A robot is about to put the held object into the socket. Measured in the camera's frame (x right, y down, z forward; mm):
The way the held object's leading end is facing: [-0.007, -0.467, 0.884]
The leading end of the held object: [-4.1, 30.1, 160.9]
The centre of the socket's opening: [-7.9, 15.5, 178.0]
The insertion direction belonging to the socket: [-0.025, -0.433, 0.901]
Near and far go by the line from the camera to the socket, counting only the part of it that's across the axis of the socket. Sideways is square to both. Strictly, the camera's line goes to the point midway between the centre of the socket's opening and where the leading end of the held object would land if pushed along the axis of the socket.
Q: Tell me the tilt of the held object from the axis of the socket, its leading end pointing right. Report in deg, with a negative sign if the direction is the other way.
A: 1
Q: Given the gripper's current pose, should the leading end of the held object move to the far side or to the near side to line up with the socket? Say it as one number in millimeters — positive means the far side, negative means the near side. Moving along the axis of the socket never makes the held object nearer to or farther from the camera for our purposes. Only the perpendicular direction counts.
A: -6
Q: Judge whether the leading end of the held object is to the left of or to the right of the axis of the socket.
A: Right
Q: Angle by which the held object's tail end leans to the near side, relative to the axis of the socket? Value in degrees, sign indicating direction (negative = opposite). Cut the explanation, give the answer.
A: -2
